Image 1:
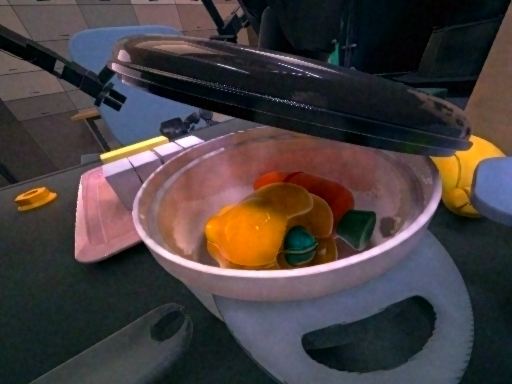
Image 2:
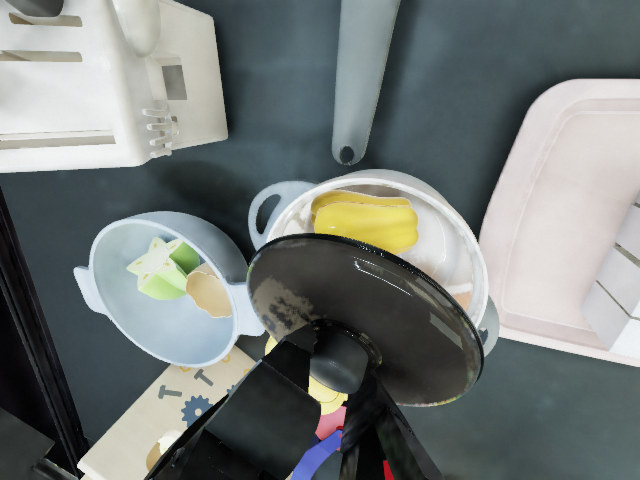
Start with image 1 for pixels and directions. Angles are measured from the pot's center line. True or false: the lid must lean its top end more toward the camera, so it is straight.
True

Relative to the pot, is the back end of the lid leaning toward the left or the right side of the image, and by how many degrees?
Toward the right side, 19.7 degrees

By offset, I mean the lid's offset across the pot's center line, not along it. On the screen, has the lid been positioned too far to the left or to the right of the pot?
It has been positioned too far to the right.

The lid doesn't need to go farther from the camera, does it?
No, it doesn't.

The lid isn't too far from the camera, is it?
Yes, it is.
